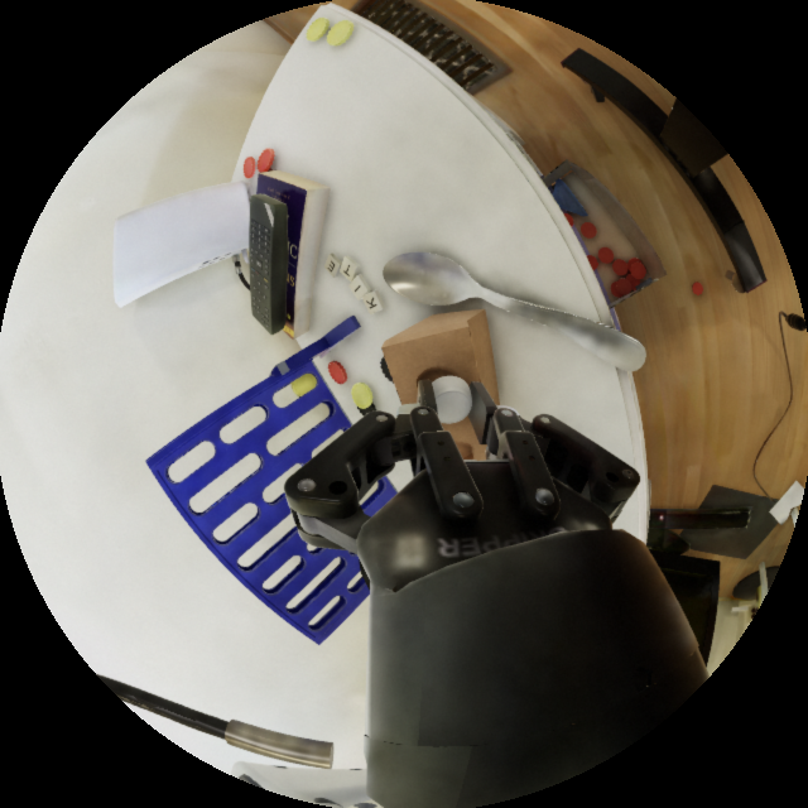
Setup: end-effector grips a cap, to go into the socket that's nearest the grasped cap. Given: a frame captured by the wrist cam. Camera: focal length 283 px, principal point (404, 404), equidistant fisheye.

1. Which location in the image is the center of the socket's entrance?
(438, 387)
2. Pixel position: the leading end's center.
(448, 395)
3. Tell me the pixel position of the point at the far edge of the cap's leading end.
(447, 412)
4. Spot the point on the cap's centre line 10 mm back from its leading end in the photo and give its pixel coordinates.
(450, 404)
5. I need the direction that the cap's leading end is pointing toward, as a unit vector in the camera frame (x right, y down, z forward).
[-0.01, -0.60, 0.80]
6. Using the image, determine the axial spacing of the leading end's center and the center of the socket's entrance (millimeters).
11.6 mm
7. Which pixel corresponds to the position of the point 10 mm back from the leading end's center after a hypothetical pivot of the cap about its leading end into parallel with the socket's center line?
(448, 403)
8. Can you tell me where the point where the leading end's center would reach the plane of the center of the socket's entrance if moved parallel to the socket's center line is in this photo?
(447, 386)
